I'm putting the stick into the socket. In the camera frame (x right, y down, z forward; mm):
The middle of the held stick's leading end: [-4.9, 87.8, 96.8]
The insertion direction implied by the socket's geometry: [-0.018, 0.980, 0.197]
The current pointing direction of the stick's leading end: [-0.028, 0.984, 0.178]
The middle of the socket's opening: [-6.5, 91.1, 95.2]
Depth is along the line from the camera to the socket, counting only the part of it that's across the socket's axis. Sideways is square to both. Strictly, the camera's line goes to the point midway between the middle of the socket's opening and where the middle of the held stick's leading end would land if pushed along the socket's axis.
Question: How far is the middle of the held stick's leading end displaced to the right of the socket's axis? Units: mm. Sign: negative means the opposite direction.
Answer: 1.7
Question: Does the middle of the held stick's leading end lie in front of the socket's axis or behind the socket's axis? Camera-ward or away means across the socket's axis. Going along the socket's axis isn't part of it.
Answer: Behind
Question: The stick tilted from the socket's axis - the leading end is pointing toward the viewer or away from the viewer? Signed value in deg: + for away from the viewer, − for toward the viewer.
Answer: -1
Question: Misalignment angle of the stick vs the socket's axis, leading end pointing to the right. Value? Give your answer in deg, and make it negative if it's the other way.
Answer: -1
